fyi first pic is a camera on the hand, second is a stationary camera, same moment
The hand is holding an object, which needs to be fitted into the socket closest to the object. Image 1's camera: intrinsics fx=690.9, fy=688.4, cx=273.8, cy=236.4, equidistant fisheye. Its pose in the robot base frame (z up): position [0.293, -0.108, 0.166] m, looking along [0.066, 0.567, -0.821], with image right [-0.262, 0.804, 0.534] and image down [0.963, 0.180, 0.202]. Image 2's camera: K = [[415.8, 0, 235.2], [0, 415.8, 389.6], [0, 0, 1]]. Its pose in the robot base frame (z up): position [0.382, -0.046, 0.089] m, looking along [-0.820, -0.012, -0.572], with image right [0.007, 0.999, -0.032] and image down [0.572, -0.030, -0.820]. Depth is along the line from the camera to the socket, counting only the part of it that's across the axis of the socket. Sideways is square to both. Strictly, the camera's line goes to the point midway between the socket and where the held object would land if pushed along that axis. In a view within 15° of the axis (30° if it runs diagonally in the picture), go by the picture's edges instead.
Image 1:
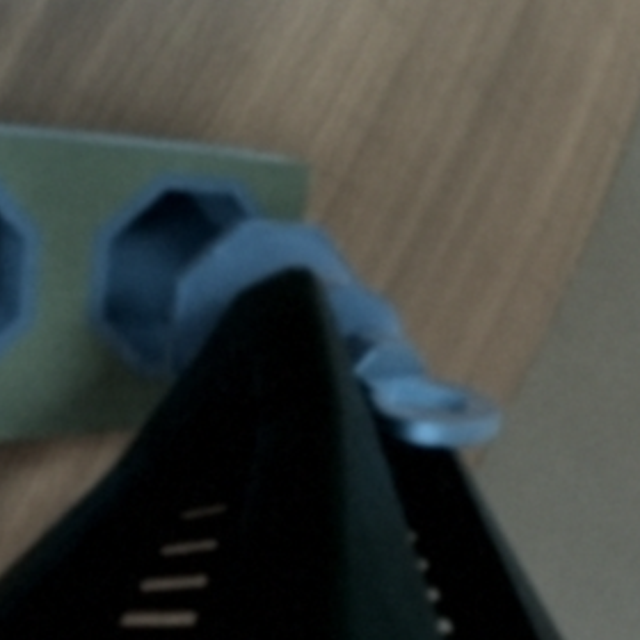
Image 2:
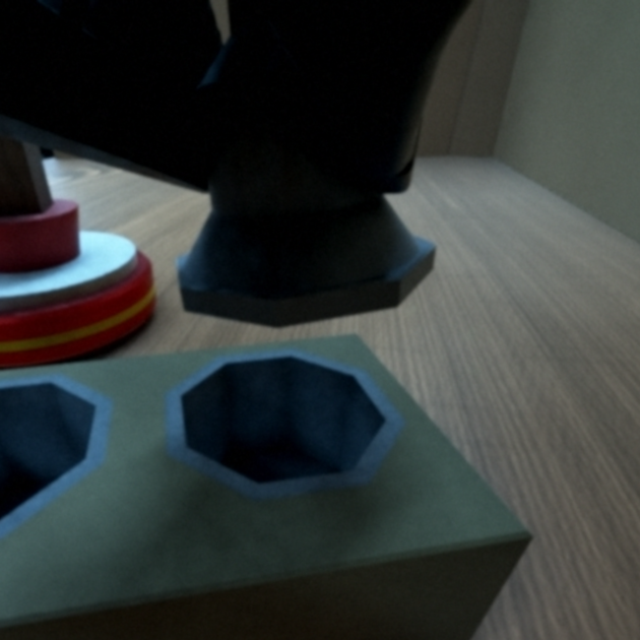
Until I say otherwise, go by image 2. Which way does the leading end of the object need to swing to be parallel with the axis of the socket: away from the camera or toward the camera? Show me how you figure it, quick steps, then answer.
If it were straight, the object would be seen about 70° from end-on
It's seen about 72° from end-on
Its rear end leans 72 - 70 = 2° away from the camera, so its leading end points toward the camera
Final answer: Away
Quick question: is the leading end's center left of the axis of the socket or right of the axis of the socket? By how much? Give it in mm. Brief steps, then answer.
Leading end at x=296, y=276, socket at x=278, y=407
Gap along the axis ≈ 26.8 mm
Pushed straight in, it lands at x=289, y=409
Its miss has a component of 11.4 px right
Scale that way ≈ 5.1 px/mm
Offset = 11.4 / 5.1 = 2.2 mm
Final answer: 2.2 mm right
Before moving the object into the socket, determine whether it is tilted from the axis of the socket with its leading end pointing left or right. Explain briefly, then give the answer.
Leading end at x=296, y=276
20 mm back along its center line: x=290, y=129
If it were straight, that would be at x=304, y=129
The difference has a component of 13.7 px left
At about 7.58 px/mm, that's 13.7 / 7.58 = 1.8 mm
Its rear end leans asin(1.8 / 20) = 5° that way, so its leading end points right
Final answer: Right
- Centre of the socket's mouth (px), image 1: x=189, y=279
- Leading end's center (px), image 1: x=262, y=322
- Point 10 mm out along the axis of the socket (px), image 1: x=211, y=292
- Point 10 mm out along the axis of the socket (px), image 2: x=279, y=364
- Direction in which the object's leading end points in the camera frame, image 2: [0.12, 0.84, 0.53]
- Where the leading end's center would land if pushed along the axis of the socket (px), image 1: x=197, y=284
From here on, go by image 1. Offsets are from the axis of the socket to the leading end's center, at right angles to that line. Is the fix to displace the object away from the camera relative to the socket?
No
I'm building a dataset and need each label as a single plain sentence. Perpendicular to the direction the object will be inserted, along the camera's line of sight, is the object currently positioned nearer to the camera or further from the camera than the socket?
It is positioned further from the camera.
